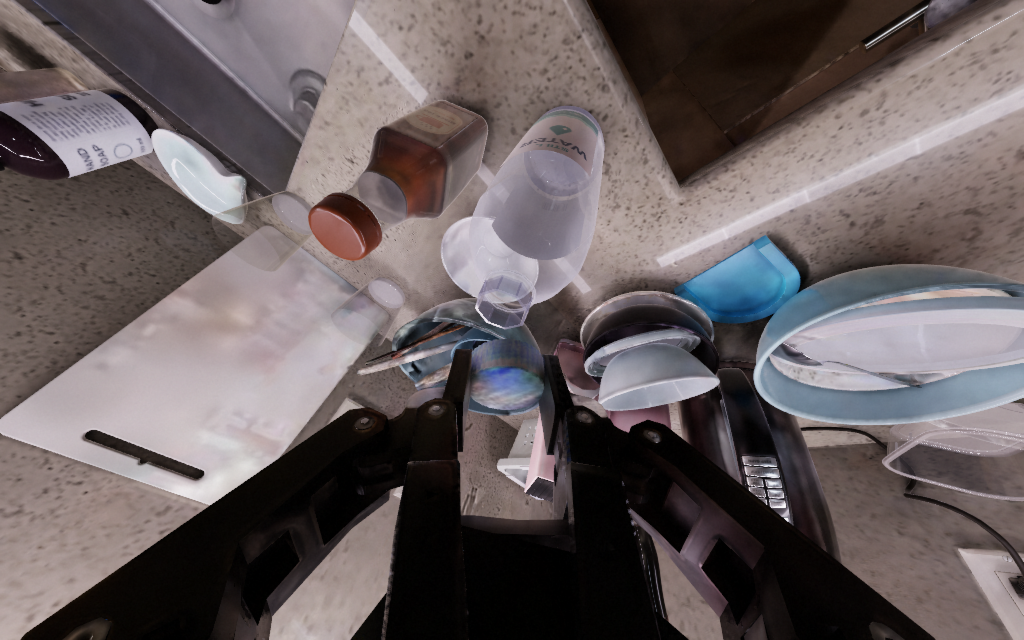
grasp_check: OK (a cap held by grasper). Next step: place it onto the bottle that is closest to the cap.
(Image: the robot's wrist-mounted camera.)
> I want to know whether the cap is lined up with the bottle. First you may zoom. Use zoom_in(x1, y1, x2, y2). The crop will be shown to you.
zoom_in(420, 260, 600, 440)
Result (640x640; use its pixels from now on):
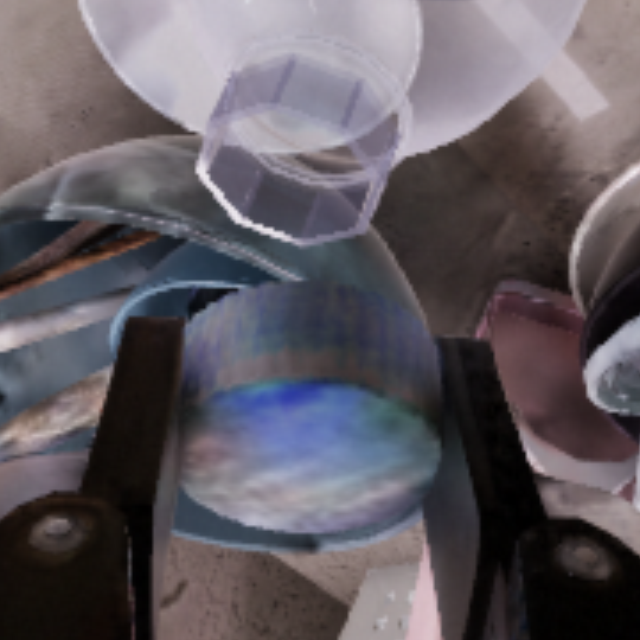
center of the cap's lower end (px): (306, 366)
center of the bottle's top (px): (288, 178)
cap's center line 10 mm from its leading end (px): (305, 434)
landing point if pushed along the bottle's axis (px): (356, 213)
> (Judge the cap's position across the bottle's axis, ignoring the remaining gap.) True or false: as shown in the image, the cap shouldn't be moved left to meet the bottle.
False
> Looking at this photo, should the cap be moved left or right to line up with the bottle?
It should be moved left.
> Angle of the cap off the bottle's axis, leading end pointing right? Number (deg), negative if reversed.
-13
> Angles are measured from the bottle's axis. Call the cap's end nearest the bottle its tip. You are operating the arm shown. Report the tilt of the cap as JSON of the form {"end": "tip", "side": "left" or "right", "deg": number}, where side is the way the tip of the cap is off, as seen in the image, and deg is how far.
{"end": "tip", "side": "left", "deg": 13}
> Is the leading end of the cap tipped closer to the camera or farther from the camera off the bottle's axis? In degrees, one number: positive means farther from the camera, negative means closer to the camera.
6
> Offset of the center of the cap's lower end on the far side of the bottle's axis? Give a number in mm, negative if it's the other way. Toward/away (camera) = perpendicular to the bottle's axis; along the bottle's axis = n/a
2.1
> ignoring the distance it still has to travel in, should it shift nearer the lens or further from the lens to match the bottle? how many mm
nearer the lens, 2.1 mm
